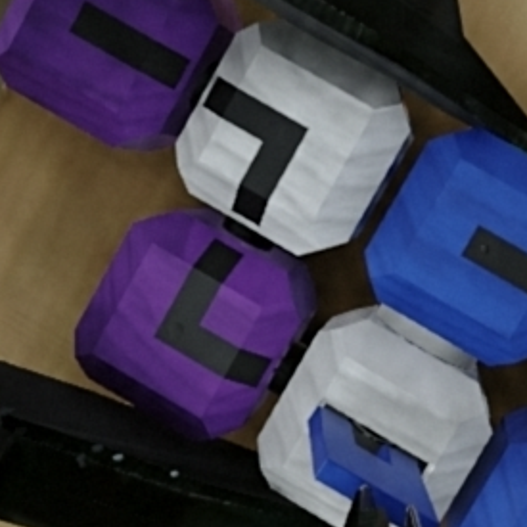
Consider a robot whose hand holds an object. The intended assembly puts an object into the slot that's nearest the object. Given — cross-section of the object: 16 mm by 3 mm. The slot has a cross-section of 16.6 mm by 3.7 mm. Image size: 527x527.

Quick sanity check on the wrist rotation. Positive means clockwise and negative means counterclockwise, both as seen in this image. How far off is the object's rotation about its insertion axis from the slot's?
3.2°

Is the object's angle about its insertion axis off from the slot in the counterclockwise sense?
No.

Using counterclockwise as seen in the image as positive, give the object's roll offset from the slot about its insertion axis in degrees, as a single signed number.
-3.2

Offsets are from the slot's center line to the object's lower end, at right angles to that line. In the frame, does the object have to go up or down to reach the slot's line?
It has to go down in the frame.

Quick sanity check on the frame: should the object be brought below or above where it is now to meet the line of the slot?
Below

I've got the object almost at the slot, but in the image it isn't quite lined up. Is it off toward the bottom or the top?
top

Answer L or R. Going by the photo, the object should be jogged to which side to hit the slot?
R

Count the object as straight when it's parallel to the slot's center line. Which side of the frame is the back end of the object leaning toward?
Right

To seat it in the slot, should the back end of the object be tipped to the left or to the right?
left

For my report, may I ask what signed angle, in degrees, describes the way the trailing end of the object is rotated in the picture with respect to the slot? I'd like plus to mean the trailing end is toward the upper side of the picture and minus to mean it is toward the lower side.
-6.3°
